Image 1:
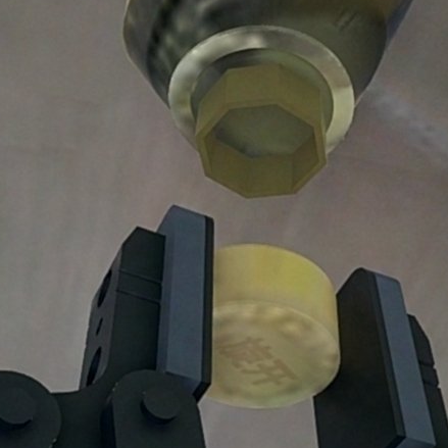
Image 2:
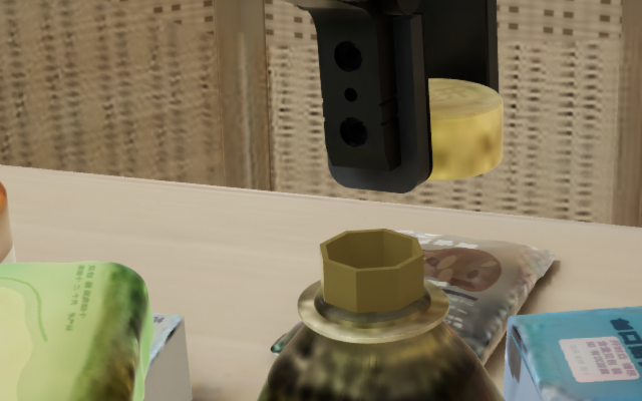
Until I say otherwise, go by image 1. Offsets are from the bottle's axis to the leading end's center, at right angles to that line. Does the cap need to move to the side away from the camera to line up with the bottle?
No
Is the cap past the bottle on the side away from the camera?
Yes
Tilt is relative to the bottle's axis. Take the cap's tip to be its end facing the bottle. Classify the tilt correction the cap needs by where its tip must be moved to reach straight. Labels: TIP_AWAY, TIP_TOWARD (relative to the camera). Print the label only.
TIP_AWAY
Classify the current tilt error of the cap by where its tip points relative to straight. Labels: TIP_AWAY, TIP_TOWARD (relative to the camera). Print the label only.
TIP_TOWARD
